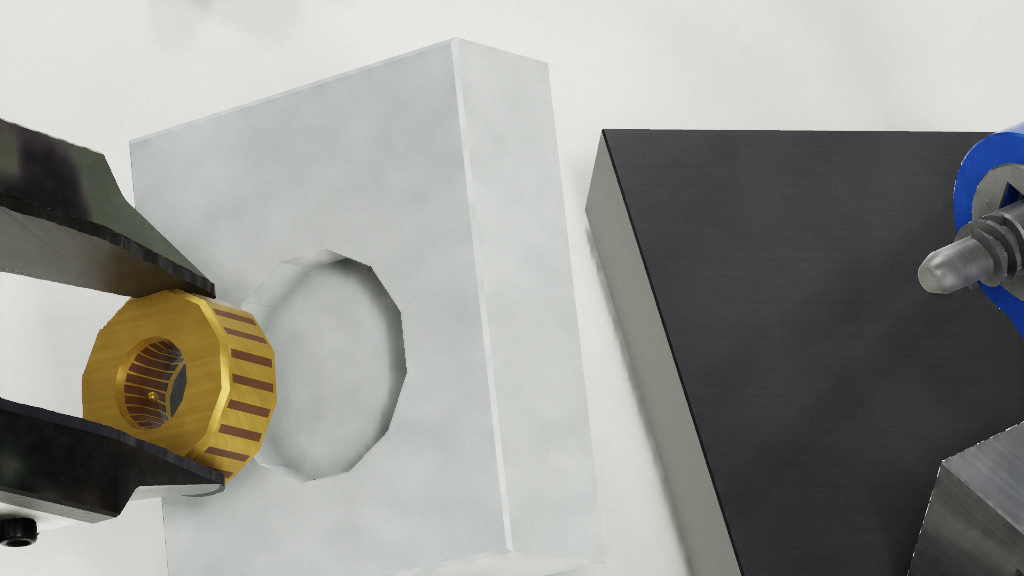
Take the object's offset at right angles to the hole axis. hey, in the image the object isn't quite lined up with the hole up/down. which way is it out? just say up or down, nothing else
down

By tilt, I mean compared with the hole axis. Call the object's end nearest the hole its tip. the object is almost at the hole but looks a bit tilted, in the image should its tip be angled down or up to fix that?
its tip should be angled up.

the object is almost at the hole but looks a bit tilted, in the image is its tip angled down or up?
its tip is angled down.

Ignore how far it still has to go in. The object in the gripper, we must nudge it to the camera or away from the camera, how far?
To the camera, 14 mm.

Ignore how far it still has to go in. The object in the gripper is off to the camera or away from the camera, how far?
Away from the camera, 14 mm.

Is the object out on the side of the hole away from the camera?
Yes
